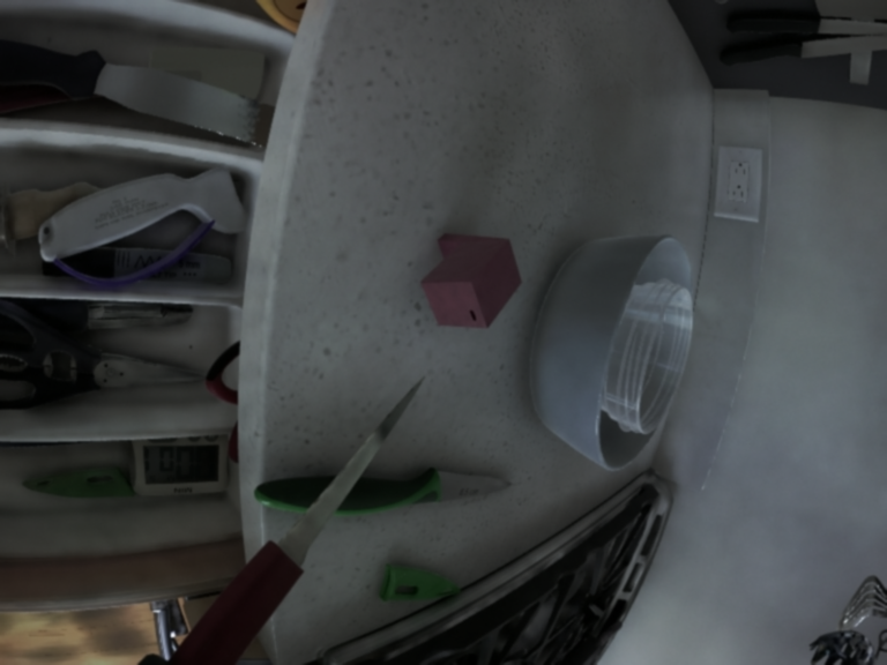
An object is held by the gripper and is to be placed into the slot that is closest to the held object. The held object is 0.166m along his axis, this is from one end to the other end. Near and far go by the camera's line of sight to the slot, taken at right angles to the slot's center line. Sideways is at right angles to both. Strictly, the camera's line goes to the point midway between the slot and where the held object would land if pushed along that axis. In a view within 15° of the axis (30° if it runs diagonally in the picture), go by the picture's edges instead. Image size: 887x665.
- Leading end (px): [425, 375]
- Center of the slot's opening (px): [473, 315]
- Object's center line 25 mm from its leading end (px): [387, 425]
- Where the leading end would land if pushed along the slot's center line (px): [469, 321]
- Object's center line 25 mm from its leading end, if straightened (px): [384, 425]

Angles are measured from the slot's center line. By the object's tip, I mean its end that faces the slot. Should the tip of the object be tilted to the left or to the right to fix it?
The tip should be tilted to the right.

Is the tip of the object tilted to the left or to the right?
The tip is tilted to the left.

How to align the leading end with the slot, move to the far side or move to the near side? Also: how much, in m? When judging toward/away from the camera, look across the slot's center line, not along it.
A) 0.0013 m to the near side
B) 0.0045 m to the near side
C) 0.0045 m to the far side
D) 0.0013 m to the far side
B

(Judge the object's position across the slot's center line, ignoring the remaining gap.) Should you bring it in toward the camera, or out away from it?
In toward the camera

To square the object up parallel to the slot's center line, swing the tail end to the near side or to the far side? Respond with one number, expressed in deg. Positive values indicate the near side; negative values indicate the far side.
-3

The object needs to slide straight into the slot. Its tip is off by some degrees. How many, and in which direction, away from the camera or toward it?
3 degrees, away from the camera.
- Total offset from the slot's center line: 0.0045 m
